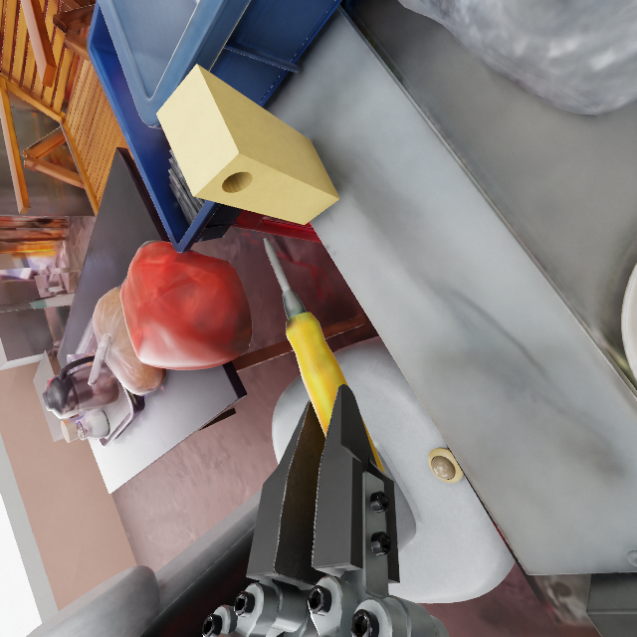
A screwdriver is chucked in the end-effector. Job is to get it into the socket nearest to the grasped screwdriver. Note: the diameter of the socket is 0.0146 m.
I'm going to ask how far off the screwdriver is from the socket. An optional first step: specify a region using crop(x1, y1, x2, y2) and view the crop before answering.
crop(120, 140, 370, 390)
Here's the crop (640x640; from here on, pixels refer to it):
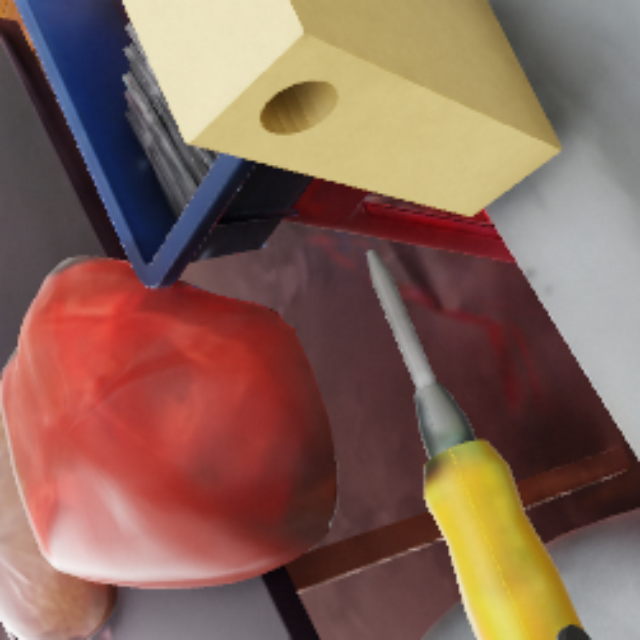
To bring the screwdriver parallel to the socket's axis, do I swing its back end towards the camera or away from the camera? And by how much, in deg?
5° away
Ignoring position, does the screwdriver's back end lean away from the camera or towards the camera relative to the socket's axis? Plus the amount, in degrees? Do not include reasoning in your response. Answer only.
5° towards
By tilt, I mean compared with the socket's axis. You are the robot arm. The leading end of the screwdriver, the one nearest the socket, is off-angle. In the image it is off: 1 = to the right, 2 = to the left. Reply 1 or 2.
1
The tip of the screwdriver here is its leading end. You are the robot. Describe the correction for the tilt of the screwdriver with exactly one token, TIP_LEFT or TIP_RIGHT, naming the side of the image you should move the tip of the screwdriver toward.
TIP_LEFT
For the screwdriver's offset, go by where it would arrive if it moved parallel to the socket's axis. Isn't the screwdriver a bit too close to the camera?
Yes
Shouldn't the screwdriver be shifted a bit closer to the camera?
No
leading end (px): (371, 252)
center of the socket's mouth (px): (299, 108)
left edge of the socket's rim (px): (261, 125)
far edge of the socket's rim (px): (309, 128)
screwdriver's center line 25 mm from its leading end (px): (425, 383)
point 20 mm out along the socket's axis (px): (345, 206)
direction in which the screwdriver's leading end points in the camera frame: [-0.38, -0.89, 0.23]
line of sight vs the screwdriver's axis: 62°
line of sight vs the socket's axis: 59°
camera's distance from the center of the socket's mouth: 18.0 cm
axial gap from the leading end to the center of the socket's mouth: 31.2 mm
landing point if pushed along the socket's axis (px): (297, 95)
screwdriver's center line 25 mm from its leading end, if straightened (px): (433, 384)
